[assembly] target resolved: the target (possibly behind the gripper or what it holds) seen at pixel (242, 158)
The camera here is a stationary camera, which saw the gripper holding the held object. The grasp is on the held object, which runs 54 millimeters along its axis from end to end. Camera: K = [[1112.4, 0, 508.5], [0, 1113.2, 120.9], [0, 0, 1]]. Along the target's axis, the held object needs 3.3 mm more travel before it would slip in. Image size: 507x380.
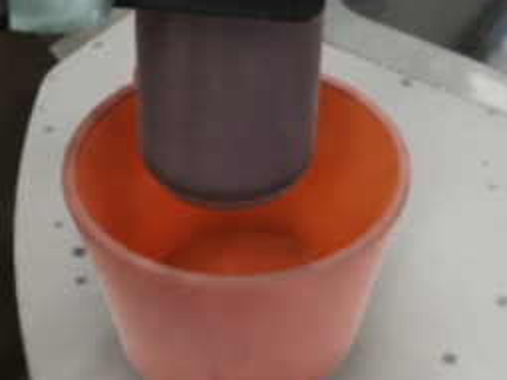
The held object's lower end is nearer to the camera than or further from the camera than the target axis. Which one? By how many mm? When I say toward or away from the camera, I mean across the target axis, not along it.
5.2 mm nearer
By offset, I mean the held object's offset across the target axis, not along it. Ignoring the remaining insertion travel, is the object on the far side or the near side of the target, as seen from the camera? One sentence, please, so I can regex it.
It is on the near side.
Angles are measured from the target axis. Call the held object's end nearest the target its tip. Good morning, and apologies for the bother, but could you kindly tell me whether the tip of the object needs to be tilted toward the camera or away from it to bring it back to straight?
Away
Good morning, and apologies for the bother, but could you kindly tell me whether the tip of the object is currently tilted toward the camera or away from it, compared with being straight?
Toward
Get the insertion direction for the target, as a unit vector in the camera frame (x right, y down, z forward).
[-0.15, 0.77, 0.62]
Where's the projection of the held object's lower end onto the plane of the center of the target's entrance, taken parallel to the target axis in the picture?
[228, 178]
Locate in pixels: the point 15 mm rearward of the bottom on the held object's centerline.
[229, 90]
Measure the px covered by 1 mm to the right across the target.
6.0
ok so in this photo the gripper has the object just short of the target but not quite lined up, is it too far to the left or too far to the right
too far to the left
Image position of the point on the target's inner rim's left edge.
[75, 159]
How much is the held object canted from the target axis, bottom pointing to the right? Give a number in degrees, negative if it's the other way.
-1.2
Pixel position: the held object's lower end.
[228, 164]
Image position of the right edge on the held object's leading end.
[303, 164]
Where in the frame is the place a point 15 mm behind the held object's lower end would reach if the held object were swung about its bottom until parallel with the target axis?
[227, 93]
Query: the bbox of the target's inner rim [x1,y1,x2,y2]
[76, 65, 398, 272]
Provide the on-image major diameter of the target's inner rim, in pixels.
322
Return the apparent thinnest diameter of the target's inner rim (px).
207
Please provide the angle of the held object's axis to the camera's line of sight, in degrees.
51.3
